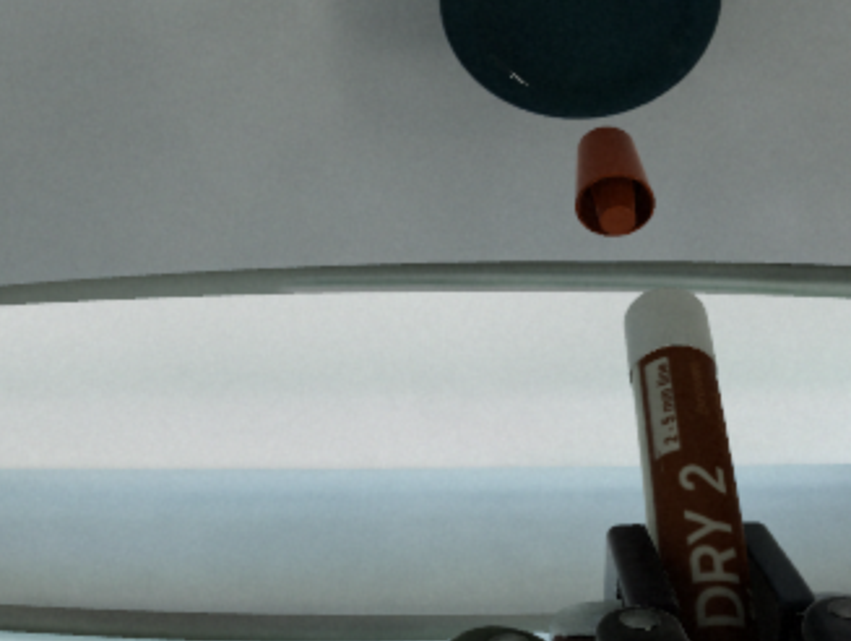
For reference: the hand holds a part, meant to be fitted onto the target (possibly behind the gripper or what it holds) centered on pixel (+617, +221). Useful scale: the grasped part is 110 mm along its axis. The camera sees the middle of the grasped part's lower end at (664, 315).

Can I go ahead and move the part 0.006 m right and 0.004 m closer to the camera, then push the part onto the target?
Not yet. That move goes the wrong way. Shift the part 0.006 m left and 0.004 m closer to the camera. Then slide it straight on.

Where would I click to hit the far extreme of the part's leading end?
(668, 344)

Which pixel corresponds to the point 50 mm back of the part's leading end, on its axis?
(695, 517)

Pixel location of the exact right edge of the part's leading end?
(706, 309)

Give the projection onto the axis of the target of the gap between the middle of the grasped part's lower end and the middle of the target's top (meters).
0.029 m

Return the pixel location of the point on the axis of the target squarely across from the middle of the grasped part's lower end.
(631, 308)

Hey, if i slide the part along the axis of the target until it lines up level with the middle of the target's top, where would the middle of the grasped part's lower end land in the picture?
(647, 228)

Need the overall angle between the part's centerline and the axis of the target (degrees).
1 degree

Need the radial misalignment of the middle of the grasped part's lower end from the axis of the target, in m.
0.007 m
